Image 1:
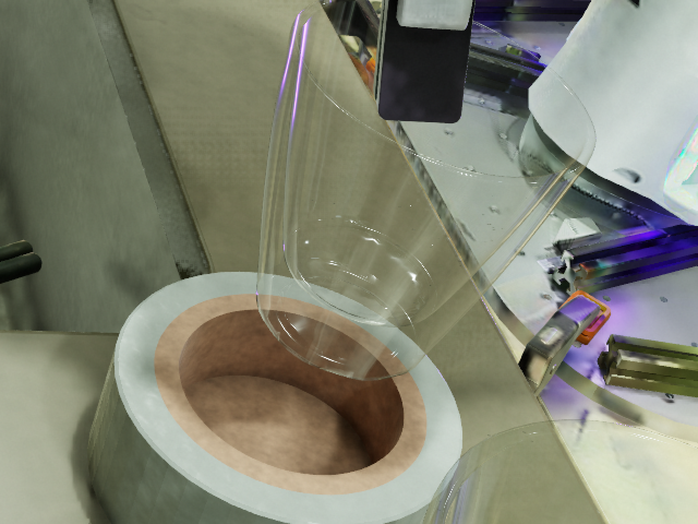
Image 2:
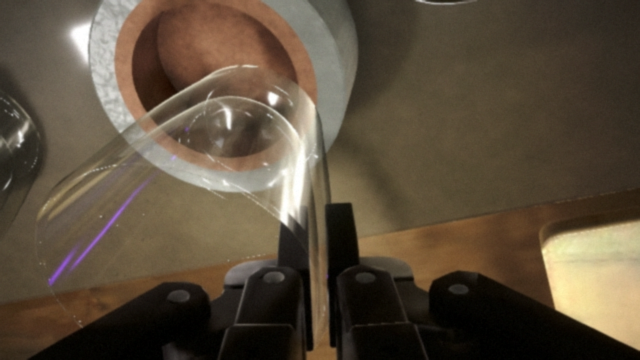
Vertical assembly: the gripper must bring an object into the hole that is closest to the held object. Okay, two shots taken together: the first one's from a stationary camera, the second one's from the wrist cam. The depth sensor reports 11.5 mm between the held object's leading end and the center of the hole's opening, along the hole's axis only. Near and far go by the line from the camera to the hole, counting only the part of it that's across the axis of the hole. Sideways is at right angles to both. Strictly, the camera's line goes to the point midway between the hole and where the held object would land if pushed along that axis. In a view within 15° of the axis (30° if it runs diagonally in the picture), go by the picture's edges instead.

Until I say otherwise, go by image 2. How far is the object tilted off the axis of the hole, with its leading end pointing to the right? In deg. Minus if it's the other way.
-1
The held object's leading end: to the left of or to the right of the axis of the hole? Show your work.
Leading end at (254, 125), hole at (214, 85)
Gap along the axis ≈ 11.5 mm
Pushed straight in, it lands at (262, 109)
Its miss has a component of 54.0 px to the right
Scale that way ≈ 2.91 px/mm
Offset = 54.0 / 2.91 = 18.6 mm
So: Right
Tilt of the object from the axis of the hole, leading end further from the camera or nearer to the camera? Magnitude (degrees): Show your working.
Leading end at (254, 125)
50 mm back along its center line: (210, 221)
If it were straight, that would be at (209, 216)
The difference has a component of 4.2 px further from the camera
At about 2.68 px/mm, that's 4.2 / 2.68 = 1.6 mm
Its rear end leans asin(1.6 / 50) = 2° that way, so its leading end points nearer to the camera
So: 2 degrees nearer
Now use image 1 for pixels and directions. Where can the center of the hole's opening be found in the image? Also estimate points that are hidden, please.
(293, 387)
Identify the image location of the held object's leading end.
(339, 321)
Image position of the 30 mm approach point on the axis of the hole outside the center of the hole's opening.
(328, 299)
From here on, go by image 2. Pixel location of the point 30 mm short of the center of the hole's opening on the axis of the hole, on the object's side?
(185, 129)
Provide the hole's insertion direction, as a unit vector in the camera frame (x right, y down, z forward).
[0.17, -0.57, 0.81]
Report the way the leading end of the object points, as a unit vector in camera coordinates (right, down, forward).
[0.17, -0.60, 0.78]
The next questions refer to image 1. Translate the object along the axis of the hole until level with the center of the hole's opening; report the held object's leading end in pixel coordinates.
(326, 353)
